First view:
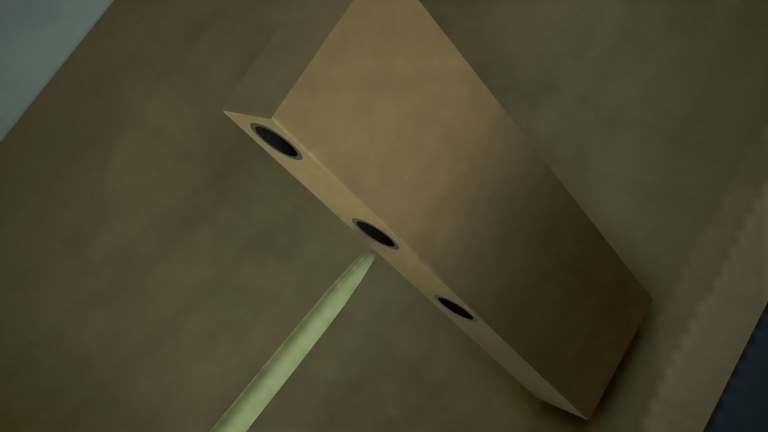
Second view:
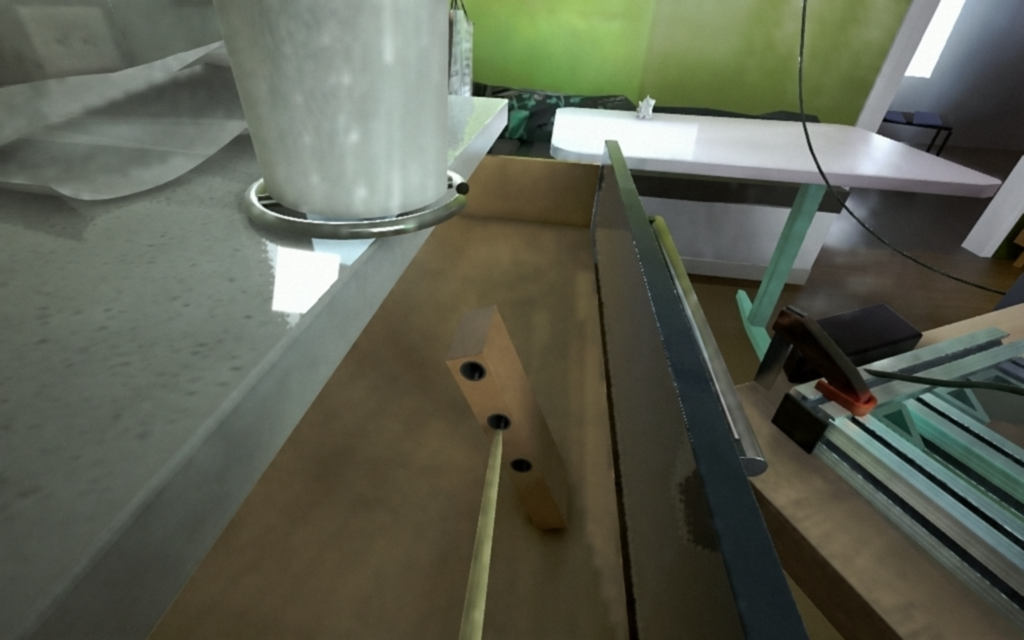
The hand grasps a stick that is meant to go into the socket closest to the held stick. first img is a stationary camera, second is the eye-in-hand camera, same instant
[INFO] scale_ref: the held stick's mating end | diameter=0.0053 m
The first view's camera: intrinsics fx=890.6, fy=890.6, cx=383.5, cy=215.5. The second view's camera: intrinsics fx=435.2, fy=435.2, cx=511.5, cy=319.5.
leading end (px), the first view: (372, 251)
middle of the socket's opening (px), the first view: (375, 234)
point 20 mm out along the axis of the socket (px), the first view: (330, 305)
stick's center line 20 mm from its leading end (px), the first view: (323, 312)
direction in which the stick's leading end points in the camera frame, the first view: [0.55, -0.66, 0.51]
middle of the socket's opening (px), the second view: (499, 422)
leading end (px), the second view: (498, 430)
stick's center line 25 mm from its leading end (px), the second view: (495, 458)
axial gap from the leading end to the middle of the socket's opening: 3.5 mm
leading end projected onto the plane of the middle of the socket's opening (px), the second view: (499, 425)
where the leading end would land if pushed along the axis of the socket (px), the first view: (380, 239)

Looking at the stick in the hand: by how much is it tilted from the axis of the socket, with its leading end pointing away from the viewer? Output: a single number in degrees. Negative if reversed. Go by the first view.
17

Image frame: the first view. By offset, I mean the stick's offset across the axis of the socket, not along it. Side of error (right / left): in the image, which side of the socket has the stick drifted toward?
Right

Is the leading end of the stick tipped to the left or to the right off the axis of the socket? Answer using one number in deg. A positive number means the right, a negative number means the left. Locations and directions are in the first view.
6

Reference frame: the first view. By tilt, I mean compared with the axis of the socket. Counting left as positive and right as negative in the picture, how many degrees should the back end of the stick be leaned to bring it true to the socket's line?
-6°

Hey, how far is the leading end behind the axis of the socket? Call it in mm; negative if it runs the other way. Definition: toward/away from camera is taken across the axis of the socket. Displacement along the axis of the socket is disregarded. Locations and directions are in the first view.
2.0

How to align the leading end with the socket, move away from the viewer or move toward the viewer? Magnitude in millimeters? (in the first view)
2.0 mm toward
